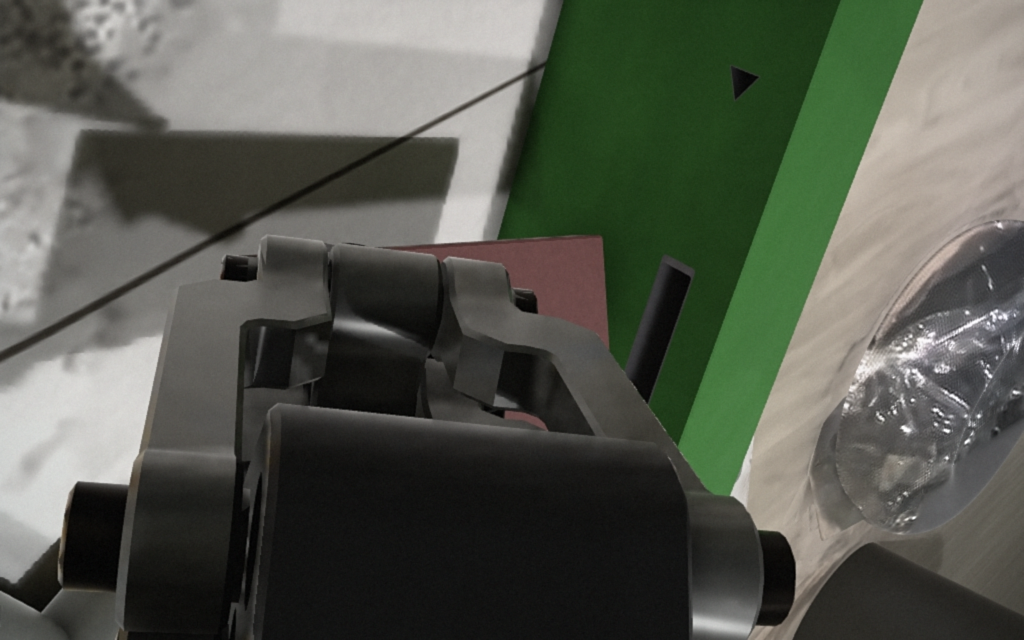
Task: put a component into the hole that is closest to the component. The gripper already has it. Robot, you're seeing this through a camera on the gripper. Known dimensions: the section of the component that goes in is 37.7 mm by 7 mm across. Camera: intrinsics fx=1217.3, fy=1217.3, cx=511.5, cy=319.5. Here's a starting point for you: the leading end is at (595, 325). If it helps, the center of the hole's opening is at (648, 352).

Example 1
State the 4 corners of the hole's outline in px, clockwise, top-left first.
(662, 261), (691, 277), (634, 440), (607, 423)
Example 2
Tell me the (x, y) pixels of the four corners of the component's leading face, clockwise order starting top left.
(576, 234), (604, 233), (614, 417), (586, 414)
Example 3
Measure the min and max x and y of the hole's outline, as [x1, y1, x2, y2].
[607, 261, 691, 440]
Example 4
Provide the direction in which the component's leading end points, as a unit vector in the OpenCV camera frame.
[0.66, -0.12, 0.74]
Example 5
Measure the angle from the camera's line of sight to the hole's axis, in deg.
36 degrees
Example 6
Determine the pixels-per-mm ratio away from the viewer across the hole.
3.9
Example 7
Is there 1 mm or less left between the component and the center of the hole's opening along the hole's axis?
no
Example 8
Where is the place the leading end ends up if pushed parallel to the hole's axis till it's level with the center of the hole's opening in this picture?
(642, 316)
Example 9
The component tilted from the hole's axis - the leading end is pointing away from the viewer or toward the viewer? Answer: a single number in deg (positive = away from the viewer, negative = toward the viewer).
0
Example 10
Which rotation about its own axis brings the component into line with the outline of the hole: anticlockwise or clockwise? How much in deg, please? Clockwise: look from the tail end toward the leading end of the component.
clockwise, 25 degrees
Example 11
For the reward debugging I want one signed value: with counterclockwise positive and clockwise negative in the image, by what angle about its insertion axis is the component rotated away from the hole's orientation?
25°
